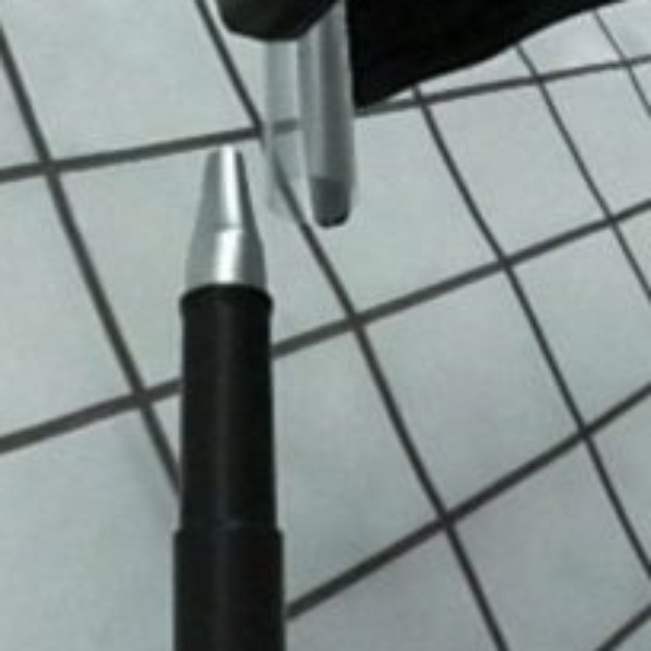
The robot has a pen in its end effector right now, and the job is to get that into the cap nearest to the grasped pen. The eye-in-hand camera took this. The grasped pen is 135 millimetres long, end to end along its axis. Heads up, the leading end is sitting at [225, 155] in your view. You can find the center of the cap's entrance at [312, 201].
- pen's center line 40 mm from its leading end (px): [228, 572]
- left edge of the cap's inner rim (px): [269, 202]
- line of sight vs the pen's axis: 59°
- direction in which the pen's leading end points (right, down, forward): [-0.01, -0.85, 0.53]
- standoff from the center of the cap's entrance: 0.4 mm
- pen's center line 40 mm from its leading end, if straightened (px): [227, 567]
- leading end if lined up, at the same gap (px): [313, 204]
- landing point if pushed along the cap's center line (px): [225, 151]
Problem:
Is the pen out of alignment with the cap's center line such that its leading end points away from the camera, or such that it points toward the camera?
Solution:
toward
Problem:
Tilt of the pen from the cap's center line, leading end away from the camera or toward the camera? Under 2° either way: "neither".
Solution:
toward
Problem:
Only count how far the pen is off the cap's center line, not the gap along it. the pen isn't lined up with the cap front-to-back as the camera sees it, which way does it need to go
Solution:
back, away from the camera
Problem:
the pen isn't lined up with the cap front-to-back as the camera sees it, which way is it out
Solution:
forward, toward the camera
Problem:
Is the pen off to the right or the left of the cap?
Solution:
It's off to the left.
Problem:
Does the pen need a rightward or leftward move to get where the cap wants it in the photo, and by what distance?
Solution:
Rightward, 8.7 mm
